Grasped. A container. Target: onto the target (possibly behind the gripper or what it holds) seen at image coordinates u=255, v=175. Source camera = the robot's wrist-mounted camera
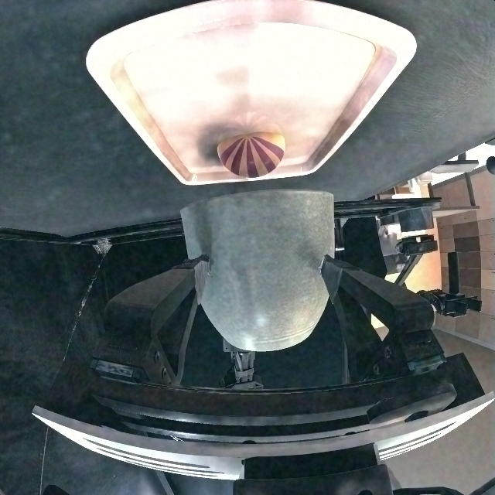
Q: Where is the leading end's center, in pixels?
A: (257, 202)
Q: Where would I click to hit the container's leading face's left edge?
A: (184, 210)
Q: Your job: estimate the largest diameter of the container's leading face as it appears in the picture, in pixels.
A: 152 px
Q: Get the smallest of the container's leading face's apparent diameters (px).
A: 20 px
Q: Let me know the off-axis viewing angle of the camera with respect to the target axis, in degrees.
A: 72 degrees
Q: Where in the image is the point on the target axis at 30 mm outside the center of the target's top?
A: (259, 211)
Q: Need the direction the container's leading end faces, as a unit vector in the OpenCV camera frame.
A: [-0.09, -0.99, -0.06]
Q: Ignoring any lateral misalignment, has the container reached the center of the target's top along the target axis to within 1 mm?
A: No
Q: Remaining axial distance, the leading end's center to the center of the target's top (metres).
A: 0.0212 m
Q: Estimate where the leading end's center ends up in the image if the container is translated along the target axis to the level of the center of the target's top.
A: (254, 177)
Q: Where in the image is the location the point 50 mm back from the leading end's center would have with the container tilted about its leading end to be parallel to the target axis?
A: (264, 263)
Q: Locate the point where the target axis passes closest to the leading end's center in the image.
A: (258, 200)
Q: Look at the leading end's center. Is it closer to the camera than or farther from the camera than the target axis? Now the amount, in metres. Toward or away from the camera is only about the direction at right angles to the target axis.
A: Can't tell exactly from this view: somewhere between 0.0040 m closer and 0.0080 m farther. I'd look again from closer, or from another side.
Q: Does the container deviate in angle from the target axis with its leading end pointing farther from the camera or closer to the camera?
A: Closer
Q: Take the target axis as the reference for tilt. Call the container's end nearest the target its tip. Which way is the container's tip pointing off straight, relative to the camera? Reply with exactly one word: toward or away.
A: toward
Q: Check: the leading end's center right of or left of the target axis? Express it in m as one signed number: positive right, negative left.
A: -0.0006
